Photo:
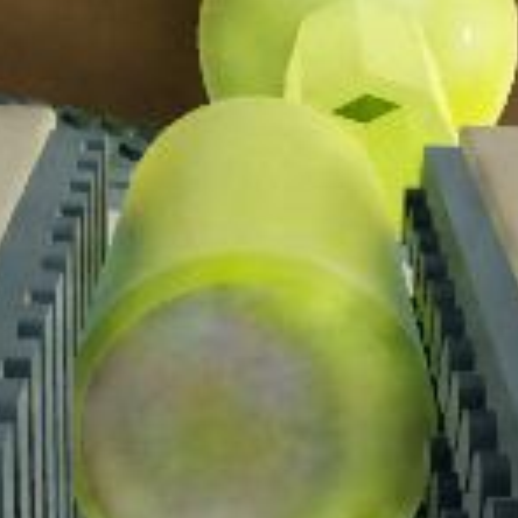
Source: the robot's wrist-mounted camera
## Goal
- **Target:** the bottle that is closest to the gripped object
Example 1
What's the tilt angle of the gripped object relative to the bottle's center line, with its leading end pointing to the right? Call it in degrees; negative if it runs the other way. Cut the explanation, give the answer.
-0.8
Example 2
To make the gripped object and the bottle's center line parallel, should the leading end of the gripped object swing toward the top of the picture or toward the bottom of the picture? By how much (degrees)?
0.7 degrees up
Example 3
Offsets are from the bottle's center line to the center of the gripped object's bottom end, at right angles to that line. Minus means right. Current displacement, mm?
7.8 mm
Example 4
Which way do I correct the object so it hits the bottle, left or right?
right
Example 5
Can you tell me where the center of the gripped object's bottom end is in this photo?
(256, 225)
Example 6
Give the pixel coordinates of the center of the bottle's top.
(370, 163)
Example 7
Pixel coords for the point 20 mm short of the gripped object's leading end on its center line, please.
(252, 326)
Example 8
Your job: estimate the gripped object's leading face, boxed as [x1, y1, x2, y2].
[124, 93, 388, 350]
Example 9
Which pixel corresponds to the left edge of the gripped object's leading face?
(123, 226)
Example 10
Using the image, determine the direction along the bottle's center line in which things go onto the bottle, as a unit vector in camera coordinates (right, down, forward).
[0.00, -0.43, 0.90]
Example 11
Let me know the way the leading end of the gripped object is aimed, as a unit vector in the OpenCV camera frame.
[-0.02, -0.42, 0.91]
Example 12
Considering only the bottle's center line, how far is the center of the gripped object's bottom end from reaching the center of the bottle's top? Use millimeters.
Hard to tell from nearly end-on: probably 15 to 29 mm. A side view would settle it.
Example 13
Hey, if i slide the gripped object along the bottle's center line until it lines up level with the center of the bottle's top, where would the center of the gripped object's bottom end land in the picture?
(261, 159)
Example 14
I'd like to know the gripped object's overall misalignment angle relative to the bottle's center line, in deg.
1.1
